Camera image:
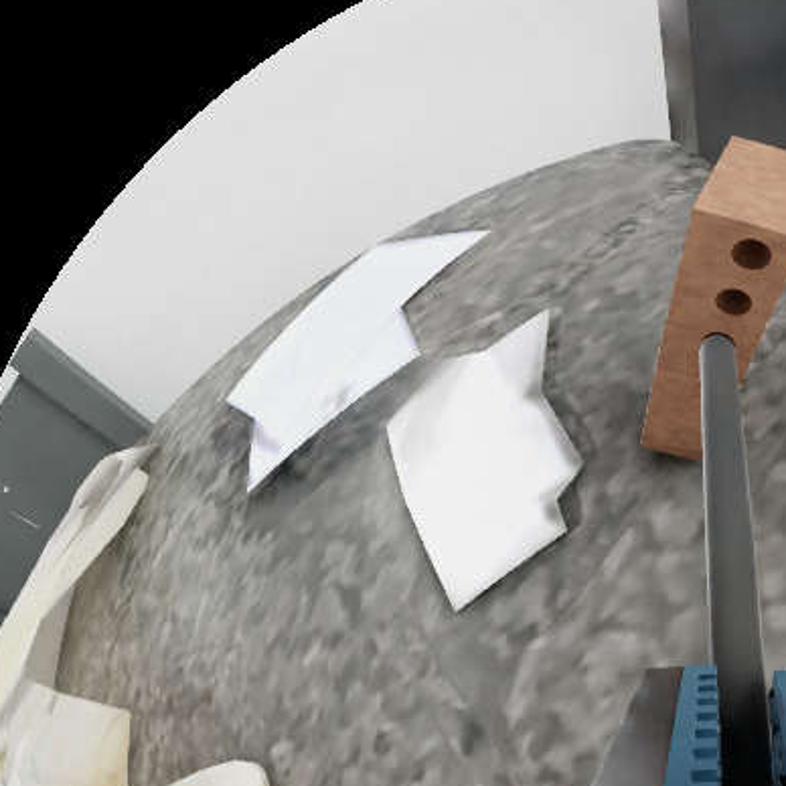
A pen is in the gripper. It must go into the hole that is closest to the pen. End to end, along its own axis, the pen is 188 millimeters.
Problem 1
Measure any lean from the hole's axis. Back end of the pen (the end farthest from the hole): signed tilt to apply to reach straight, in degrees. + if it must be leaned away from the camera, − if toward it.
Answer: 12°

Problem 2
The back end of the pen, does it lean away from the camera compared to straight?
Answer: No

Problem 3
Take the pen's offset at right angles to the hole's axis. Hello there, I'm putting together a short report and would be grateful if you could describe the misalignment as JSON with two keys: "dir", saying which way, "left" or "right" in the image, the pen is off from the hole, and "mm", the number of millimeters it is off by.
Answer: {"dir": "left", "mm": 1}

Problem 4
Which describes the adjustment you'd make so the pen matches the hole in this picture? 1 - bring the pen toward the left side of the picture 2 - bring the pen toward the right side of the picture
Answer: 2

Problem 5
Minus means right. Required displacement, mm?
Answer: -1 mm

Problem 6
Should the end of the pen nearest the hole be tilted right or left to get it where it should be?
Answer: right

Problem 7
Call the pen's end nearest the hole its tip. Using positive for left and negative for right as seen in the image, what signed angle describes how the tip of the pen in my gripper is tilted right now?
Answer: 10°

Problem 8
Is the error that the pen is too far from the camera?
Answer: No

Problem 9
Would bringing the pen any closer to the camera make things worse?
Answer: Yes
